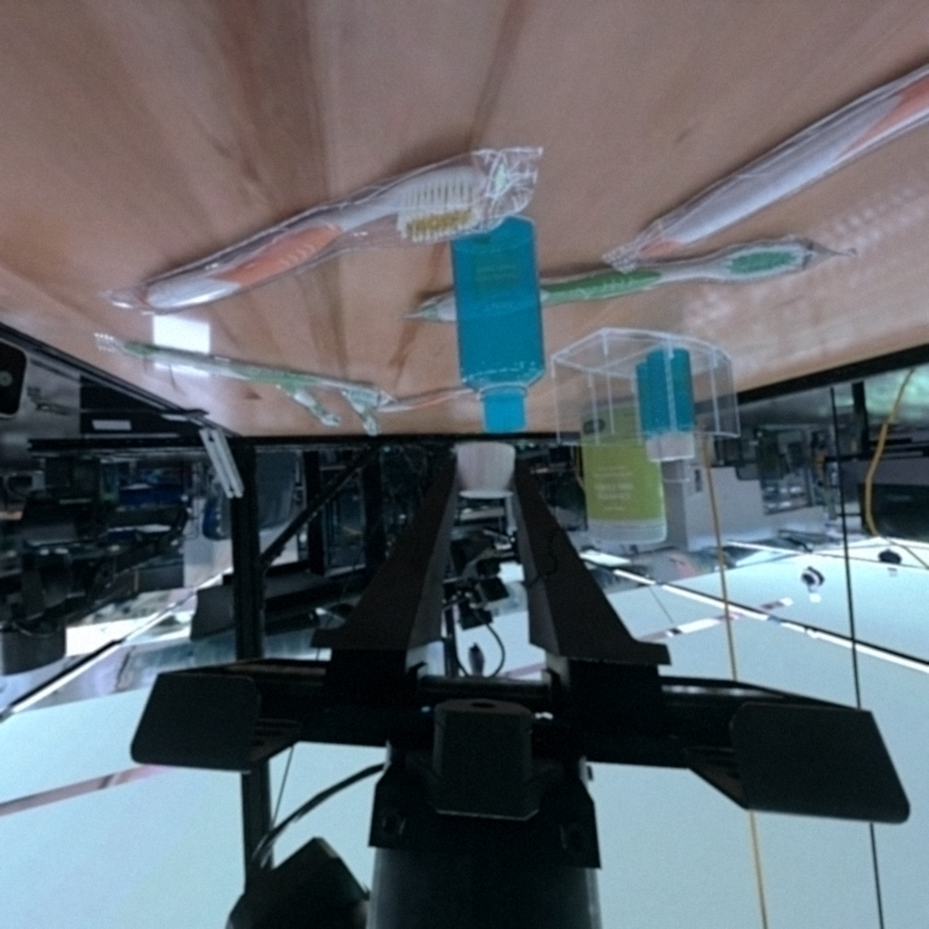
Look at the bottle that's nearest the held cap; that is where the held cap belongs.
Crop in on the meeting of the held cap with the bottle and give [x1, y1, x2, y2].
[400, 380, 560, 540]
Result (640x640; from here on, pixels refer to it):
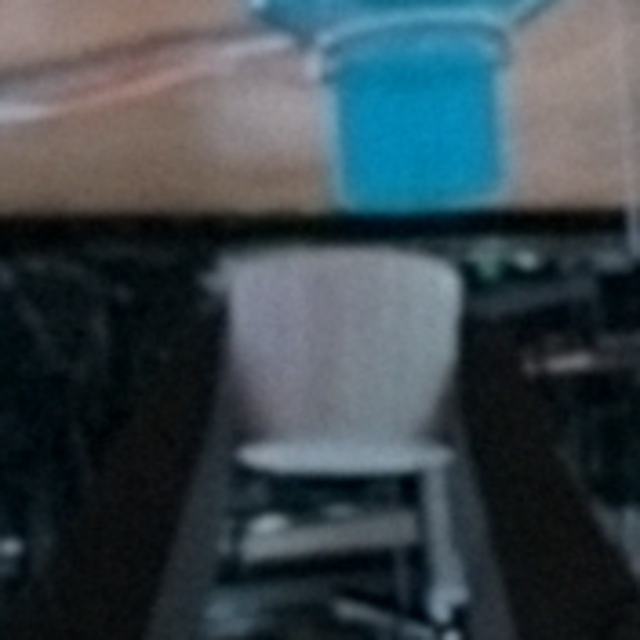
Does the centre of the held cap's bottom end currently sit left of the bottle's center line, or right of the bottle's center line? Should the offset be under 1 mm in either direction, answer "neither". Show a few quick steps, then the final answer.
Leading end at (344, 281), bottle at (423, 196)
Gap along the axis ≈ 8.5 mm
Pushed straight on, it lands at (338, 199)
Its miss has a component of 84.8 px left
Scale that way ≈ 9.67 px/mm
Offset = 84.8 / 9.67 = 8.8 mm
Final answer: left
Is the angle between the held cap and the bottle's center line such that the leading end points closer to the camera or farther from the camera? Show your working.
If it were straight, the held cap would be seen about 85° from end-on
It's seen about 75° from end-on
Its rear end leans 85 - 75 = 10° closer to the camera, so its leading end points farther from the camera
Final answer: farther
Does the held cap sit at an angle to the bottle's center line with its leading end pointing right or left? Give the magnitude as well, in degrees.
3° right
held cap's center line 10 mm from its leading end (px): (344, 376)
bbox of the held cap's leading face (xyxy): [232, 249, 457, 308]
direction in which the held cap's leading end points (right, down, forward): [0.01, -0.98, 0.22]
